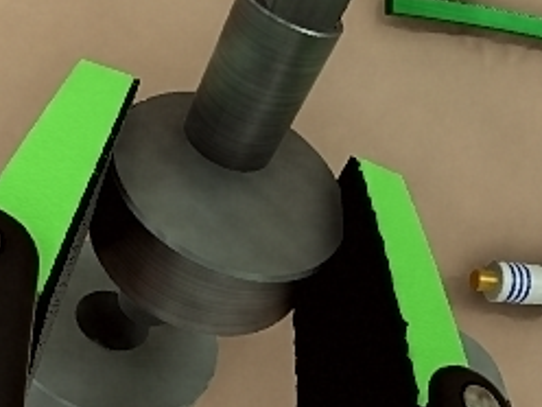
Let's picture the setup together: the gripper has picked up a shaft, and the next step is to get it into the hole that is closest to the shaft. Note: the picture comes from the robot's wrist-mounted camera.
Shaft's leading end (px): (146, 302)
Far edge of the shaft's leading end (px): (155, 280)
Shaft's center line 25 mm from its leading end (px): (186, 223)
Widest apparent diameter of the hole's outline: 77 px
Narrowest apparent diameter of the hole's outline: 56 px
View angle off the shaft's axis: 37°
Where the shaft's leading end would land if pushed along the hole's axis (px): (135, 325)
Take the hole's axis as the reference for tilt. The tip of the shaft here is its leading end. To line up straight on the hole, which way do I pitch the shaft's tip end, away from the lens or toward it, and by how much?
Toward the lens, 10°
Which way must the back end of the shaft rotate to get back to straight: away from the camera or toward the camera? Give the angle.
Away from the camera, 10°
